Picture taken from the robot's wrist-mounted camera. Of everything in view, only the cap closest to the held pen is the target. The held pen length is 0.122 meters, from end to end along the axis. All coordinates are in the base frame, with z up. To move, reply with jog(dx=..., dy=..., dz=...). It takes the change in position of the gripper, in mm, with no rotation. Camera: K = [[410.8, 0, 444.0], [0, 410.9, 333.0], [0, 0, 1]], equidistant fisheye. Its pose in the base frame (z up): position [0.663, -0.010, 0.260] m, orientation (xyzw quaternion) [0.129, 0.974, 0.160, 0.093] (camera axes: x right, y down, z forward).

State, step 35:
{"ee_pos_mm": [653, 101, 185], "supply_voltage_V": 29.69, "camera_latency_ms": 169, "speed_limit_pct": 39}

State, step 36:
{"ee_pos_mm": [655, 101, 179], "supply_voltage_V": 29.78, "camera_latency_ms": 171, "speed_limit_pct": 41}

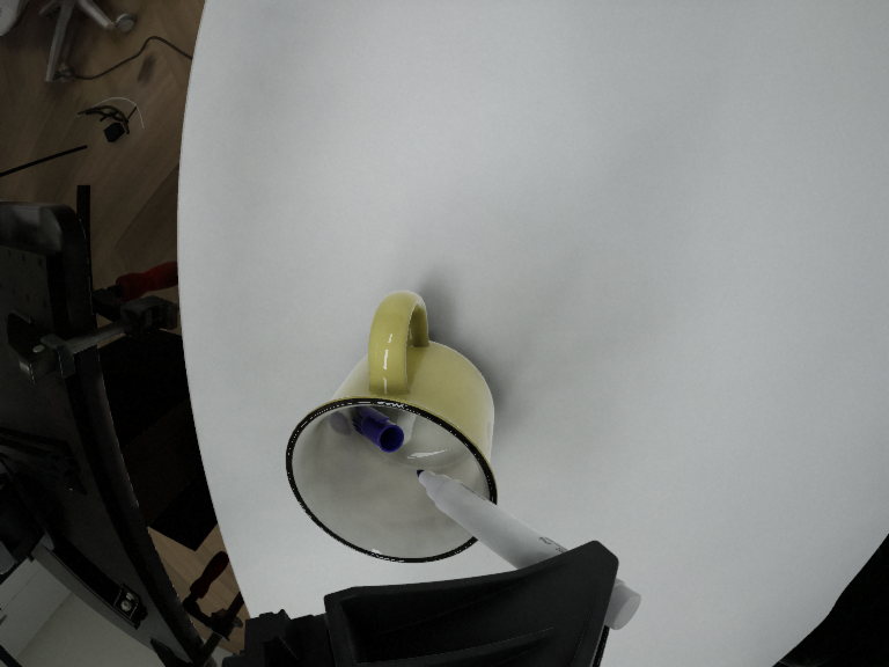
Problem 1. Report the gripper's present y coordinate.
101 mm
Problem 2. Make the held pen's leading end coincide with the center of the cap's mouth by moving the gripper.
jog(dx=17, dy=-8, dz=-21)
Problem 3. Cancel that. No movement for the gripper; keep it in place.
jog(dx=0, dy=0, dz=0)
